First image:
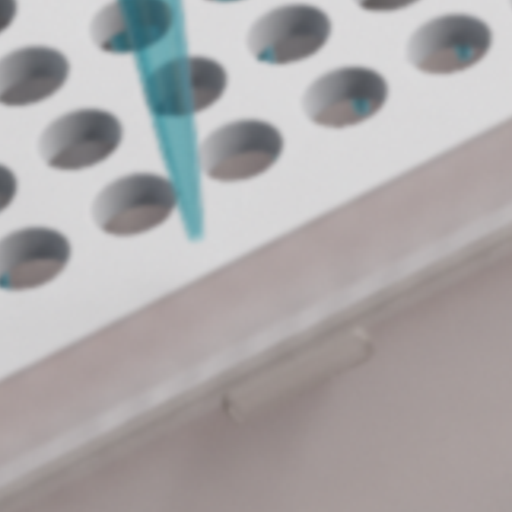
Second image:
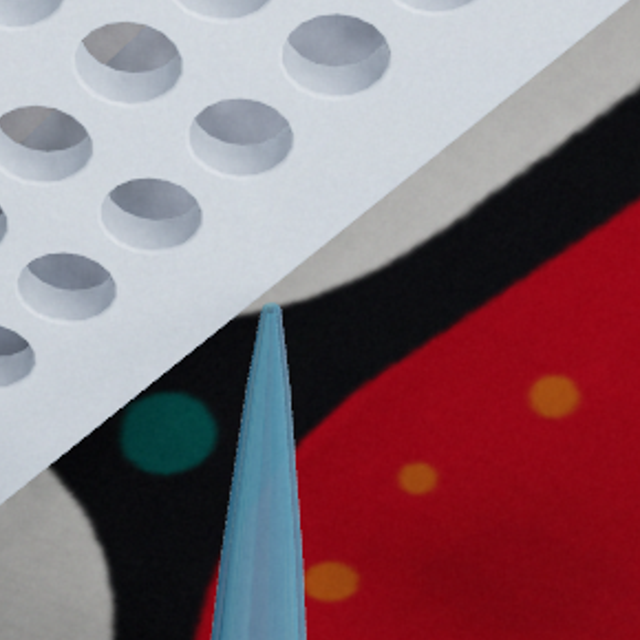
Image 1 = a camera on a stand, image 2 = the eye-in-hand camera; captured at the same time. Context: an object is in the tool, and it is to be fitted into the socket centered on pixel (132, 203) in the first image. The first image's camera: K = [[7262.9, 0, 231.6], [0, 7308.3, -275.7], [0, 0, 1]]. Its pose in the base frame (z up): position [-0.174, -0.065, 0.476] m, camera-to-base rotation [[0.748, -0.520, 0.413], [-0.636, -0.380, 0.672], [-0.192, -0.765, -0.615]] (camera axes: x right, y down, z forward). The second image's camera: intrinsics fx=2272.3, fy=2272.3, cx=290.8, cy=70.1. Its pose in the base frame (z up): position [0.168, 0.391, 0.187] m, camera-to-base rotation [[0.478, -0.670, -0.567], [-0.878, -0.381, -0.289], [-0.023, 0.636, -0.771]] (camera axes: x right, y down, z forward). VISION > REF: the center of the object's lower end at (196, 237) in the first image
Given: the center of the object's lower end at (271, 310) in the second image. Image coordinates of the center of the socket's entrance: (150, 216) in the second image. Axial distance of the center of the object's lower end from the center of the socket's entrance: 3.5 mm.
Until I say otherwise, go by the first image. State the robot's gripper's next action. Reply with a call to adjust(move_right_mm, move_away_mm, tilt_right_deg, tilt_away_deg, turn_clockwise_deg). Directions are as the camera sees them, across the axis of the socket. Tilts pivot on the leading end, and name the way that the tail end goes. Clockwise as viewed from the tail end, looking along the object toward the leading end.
adjust(-4.5, 10.3, -3, -5, 0)
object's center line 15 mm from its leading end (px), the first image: (168, 95)
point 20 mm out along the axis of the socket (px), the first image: (85, 31)
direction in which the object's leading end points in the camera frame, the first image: [0.15, 0.83, 0.54]
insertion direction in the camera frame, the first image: [0.19, 0.77, 0.61]
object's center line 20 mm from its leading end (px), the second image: (263, 495)
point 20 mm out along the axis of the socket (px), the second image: (130, 414)
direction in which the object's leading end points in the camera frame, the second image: [0.02, -0.55, 0.83]
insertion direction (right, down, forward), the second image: [0.02, -0.64, 0.77]
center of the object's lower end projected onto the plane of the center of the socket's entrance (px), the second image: (272, 278)
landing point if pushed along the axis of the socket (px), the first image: (204, 266)

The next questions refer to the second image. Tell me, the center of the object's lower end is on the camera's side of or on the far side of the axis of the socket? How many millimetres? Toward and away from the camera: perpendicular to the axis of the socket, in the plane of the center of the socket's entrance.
5.7 mm to the far side

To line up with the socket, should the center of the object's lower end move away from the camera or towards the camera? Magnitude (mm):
5.7 mm towards
